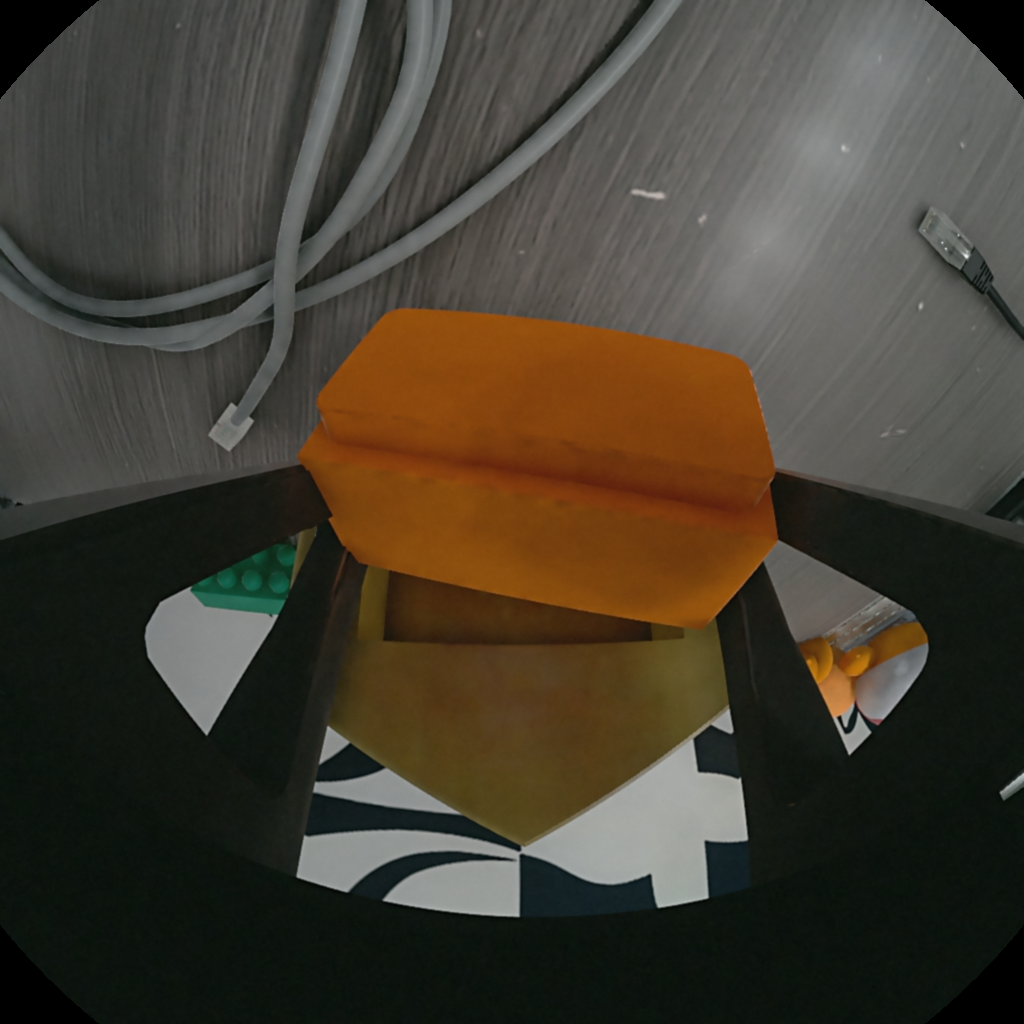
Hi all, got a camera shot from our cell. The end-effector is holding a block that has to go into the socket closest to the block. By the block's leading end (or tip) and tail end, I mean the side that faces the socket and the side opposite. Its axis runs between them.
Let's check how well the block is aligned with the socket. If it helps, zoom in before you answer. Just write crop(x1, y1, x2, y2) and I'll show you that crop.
crop(190, 300, 730, 840)
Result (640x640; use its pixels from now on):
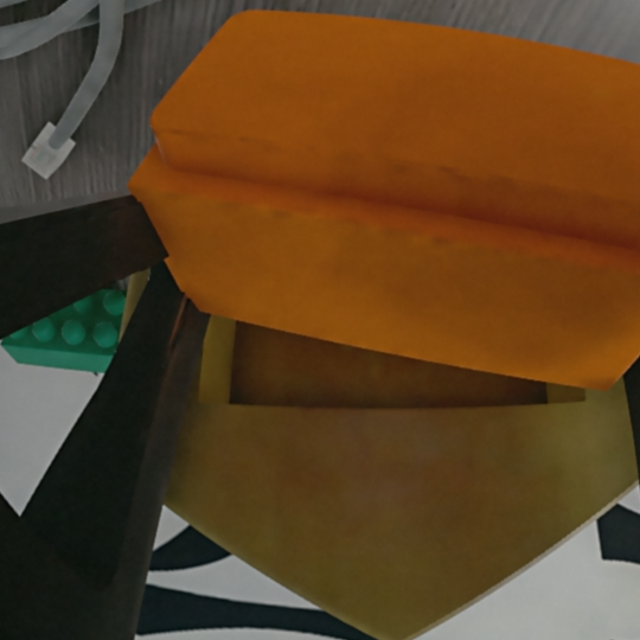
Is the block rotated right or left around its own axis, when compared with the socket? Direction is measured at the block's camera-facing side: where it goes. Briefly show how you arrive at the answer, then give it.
Across its leading end, its midline runs from (228, 227) to (608, 297)
Matched to the socket, that would run from (216, 262) to (602, 260)
So it's rolled about 13° left
So: left
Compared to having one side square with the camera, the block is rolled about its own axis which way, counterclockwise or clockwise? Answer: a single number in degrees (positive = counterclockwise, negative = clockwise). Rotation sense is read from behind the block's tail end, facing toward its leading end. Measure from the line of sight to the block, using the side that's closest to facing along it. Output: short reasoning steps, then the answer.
Across its leading end, its midline runs from (228, 227) to (608, 297)
Square to the camera, that would run from (221, 245) to (606, 277)
So it's rolled about 7° clockwise
So: -7
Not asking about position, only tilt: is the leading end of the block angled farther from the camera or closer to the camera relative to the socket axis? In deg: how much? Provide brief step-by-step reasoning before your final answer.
If it were straight, the block would be seen about 26° from end-on
It's seen about 36° from end-on
Its tail end leans 36 - 26 = 10° farther from the camera, so its leading end points closer to the camera
So: 10 deg closer
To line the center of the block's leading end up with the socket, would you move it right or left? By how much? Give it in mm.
2.0 mm left
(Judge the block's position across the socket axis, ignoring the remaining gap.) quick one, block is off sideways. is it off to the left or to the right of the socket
to the right
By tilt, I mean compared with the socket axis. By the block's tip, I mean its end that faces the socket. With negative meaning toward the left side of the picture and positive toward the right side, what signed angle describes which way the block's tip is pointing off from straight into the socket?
+3°
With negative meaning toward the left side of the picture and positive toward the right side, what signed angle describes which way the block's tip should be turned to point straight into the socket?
-3°
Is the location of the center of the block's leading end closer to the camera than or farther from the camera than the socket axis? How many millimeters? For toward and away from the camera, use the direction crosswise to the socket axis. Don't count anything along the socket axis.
4.1 mm farther
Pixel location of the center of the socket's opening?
(394, 307)
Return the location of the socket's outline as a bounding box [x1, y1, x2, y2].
[198, 217, 586, 402]
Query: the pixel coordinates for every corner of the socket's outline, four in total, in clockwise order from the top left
(220, 217), (561, 221), (586, 401), (198, 402)
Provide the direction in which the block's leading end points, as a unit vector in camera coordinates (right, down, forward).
[0.00, 0.60, 0.80]
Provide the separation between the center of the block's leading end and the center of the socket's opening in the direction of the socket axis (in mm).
10.8
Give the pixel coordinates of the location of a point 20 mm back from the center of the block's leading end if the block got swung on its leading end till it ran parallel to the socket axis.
(426, 194)
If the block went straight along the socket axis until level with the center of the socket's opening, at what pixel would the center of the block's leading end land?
(409, 287)
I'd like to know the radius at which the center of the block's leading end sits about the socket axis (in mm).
4.6
